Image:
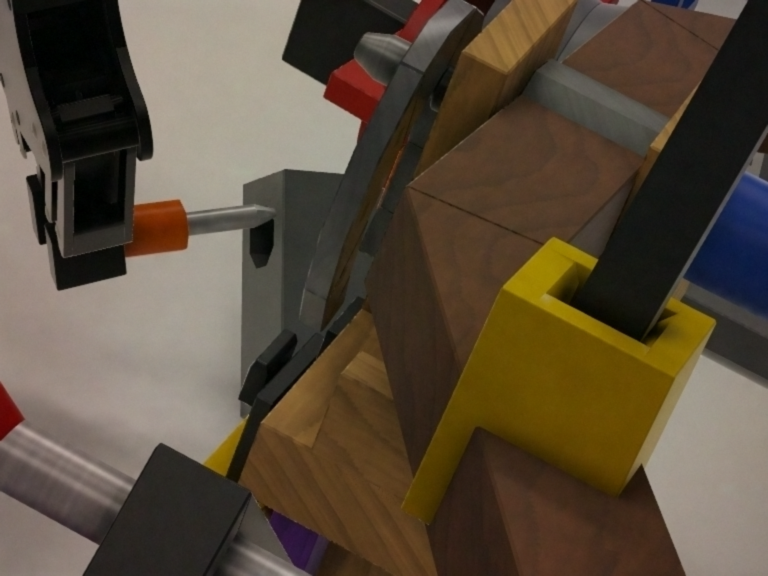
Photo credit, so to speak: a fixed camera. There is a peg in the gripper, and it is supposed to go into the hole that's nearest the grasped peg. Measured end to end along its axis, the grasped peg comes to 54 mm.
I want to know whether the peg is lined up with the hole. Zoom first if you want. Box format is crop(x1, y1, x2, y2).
crop(150, 70, 410, 330)
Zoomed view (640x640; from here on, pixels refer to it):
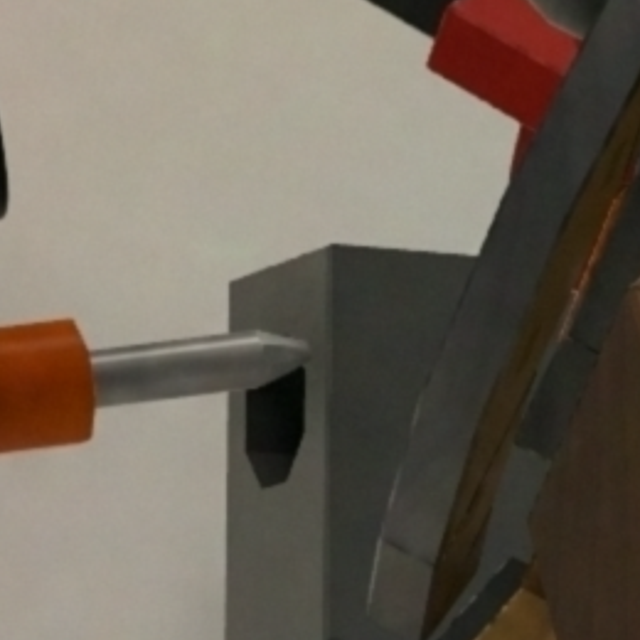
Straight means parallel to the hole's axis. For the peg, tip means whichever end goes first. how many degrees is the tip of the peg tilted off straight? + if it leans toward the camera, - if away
+4.8°
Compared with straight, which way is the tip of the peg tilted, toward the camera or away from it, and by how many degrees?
Toward the camera, 4.8°
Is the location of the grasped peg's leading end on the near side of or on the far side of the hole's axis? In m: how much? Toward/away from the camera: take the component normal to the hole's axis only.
near side, 0.0103 m
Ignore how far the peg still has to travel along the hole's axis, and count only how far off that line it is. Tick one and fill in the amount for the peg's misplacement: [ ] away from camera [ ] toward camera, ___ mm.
Toward camera, 10.3 mm
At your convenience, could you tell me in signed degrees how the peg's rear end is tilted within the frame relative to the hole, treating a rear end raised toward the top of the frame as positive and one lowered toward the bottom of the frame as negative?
-11.1°
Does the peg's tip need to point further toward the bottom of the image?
Yes
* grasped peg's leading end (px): (309, 352)
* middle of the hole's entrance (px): (274, 411)
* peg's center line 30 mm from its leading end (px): (40, 386)
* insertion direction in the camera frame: [0.90, 0.06, 0.43]
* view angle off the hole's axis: 67.1°
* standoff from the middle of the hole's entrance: 0.0009 m
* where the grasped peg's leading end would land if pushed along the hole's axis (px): (316, 352)
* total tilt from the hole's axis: 12.1°
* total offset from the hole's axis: 0.0123 m
